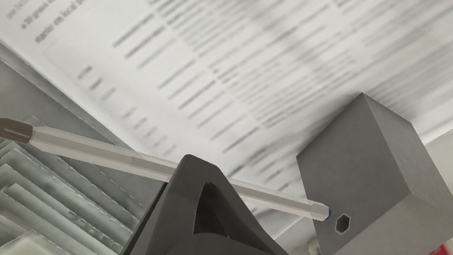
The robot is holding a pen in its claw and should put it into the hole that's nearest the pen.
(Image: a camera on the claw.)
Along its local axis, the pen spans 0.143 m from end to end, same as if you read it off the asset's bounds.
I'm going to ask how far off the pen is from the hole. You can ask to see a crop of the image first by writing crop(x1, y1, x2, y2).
crop(250, 135, 370, 255)
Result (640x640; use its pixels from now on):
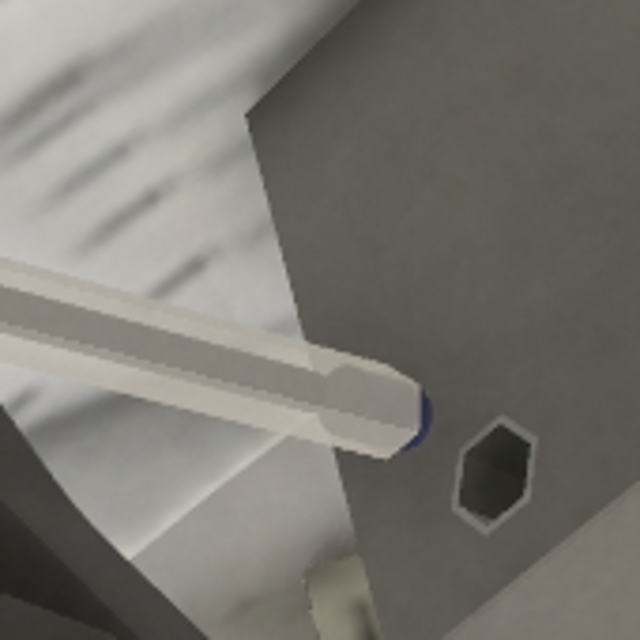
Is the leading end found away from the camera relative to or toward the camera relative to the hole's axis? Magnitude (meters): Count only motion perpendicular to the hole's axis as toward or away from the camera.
Away, 0.0018 m
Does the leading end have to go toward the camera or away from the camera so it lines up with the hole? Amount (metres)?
Toward, 0.0018 m
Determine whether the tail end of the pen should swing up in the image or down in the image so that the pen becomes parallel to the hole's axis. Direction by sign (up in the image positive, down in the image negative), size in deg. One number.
7
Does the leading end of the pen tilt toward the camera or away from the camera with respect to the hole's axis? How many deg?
Away, 10°
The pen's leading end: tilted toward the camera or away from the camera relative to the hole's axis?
Away
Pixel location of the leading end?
(406, 417)
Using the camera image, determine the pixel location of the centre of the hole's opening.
(493, 474)
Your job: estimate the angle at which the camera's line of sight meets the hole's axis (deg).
50°
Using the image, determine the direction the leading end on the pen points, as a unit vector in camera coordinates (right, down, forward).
[0.78, 0.27, 0.57]
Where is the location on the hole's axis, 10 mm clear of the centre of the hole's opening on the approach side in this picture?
(406, 433)
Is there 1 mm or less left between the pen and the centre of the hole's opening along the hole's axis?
No
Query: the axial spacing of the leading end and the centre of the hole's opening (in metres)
0.0092 m
